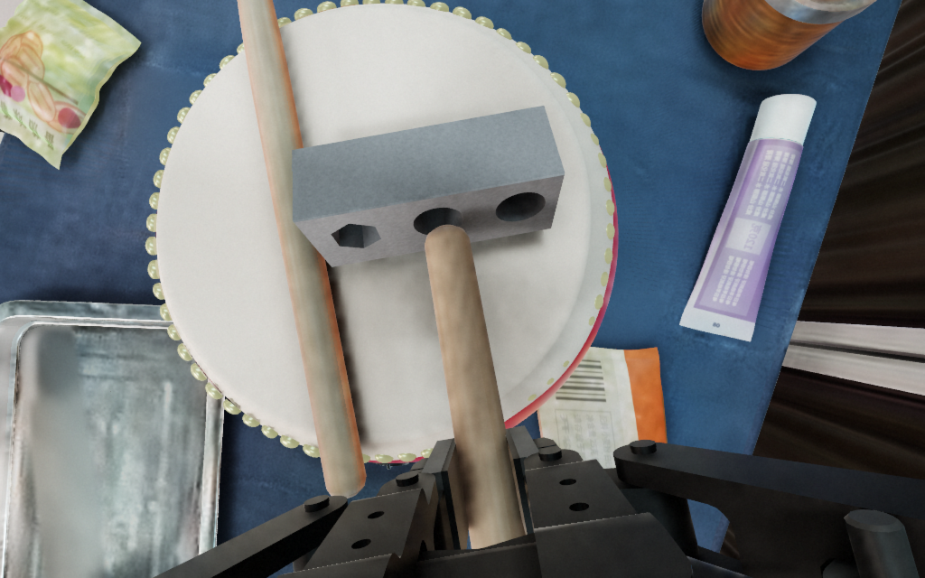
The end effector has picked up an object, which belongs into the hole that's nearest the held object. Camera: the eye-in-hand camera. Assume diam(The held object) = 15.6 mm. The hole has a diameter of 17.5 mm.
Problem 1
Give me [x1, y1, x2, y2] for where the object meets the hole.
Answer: [320, 130, 540, 350]
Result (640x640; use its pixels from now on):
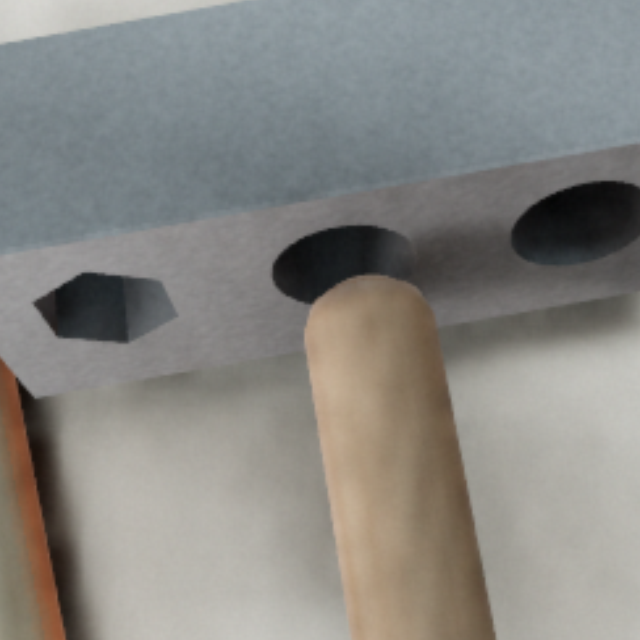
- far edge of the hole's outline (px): (351, 304)
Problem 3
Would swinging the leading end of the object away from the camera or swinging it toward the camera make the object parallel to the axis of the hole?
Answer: away
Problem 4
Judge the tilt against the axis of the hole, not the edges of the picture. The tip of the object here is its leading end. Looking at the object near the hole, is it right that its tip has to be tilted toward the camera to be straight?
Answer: No
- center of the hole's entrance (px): (344, 267)
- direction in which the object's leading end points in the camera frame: [-0.17, -0.94, 0.29]
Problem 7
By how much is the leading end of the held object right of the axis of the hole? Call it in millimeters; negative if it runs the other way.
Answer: +1.7
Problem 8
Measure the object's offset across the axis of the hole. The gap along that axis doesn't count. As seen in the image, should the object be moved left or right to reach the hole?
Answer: Left
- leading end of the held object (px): (363, 289)
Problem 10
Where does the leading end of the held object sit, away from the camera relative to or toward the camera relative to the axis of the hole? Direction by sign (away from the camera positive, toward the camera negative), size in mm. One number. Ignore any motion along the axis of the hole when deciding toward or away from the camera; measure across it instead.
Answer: +0.4
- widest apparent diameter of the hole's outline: 147 px
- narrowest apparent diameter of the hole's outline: 78 px
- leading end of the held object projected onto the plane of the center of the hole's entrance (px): (359, 267)
